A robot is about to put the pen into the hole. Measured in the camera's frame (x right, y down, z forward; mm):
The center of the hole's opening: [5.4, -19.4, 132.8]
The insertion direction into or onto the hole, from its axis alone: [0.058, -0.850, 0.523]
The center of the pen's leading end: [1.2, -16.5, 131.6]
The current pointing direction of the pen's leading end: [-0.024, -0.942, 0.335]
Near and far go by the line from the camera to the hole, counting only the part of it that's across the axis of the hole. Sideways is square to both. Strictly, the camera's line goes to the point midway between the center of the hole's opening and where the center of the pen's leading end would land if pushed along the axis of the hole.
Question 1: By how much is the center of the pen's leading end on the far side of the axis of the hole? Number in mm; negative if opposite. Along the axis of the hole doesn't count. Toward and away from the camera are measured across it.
+0.6
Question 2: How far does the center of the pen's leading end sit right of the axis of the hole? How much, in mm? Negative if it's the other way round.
-4.0
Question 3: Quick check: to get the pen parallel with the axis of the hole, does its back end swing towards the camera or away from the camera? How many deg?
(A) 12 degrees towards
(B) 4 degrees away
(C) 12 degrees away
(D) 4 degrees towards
A
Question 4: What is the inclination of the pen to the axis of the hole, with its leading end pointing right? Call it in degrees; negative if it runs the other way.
-5
